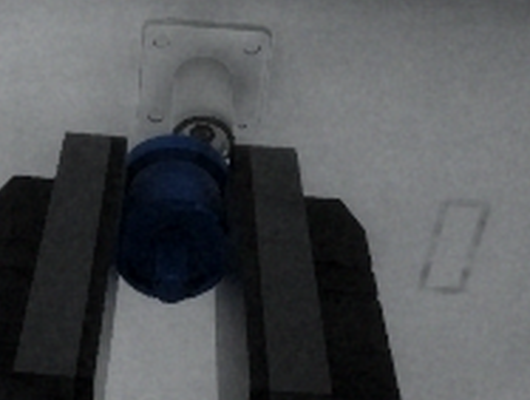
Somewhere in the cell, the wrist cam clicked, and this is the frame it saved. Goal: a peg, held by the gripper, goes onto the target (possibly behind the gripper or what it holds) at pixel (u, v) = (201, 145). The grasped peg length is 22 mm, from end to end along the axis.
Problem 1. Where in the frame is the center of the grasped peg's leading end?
[173, 185]

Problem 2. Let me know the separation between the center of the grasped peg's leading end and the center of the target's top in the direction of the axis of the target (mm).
11.0 mm

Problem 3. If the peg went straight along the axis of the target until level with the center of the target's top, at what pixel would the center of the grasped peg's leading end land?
[176, 133]

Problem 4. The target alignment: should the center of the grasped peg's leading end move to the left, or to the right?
Right

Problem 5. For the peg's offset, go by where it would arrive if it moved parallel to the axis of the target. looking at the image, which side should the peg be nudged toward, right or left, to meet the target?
right

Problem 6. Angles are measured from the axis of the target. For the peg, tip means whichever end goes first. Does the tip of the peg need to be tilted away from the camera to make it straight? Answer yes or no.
no

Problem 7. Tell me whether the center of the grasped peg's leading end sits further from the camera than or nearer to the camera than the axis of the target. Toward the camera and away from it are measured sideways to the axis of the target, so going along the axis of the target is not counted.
Nearer

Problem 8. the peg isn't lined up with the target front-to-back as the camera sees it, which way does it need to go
back, away from the camera
